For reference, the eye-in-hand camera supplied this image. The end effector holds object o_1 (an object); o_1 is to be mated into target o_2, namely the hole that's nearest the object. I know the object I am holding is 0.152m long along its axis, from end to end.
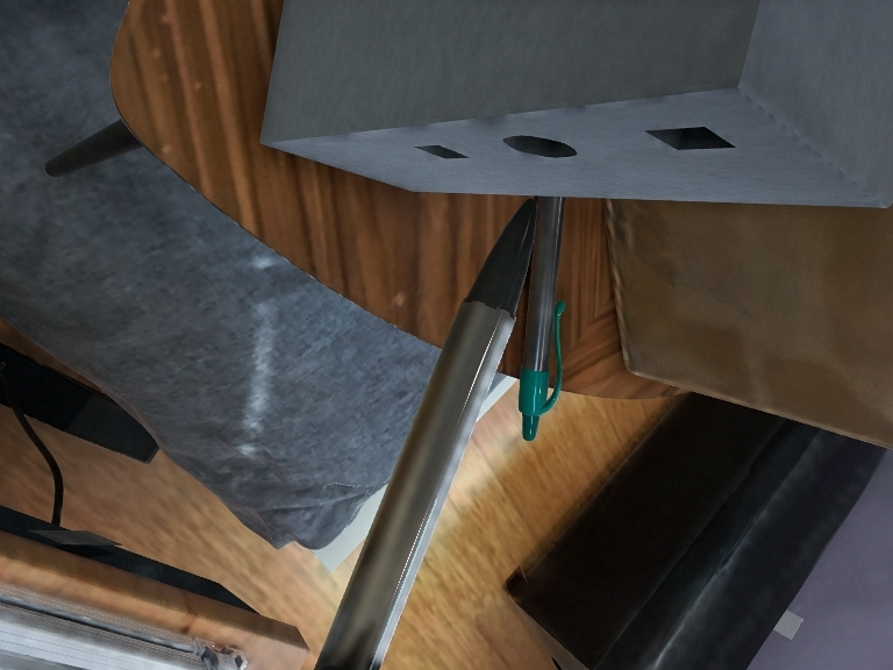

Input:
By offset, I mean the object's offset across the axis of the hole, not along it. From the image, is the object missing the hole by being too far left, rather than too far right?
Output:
No

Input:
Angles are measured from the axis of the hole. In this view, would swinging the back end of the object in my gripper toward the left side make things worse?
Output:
Yes

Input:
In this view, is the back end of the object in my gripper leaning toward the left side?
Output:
Yes

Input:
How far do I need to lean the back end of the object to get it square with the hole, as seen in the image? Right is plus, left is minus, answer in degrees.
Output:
9°

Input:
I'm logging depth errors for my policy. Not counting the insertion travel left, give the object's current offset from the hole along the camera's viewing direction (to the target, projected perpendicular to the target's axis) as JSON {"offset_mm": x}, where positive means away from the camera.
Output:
{"offset_mm": -2.3}

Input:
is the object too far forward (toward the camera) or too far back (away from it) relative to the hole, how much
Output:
too far forward, 2.3 mm

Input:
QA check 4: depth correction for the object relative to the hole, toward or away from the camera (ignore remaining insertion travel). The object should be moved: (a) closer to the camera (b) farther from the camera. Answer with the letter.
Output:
b

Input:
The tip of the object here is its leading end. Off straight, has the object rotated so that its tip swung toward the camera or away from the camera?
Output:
Away from the camera

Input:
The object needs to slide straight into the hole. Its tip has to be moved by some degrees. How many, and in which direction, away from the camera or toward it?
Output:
12 degrees, toward the camera.

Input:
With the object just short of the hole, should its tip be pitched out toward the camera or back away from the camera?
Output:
Out toward the camera
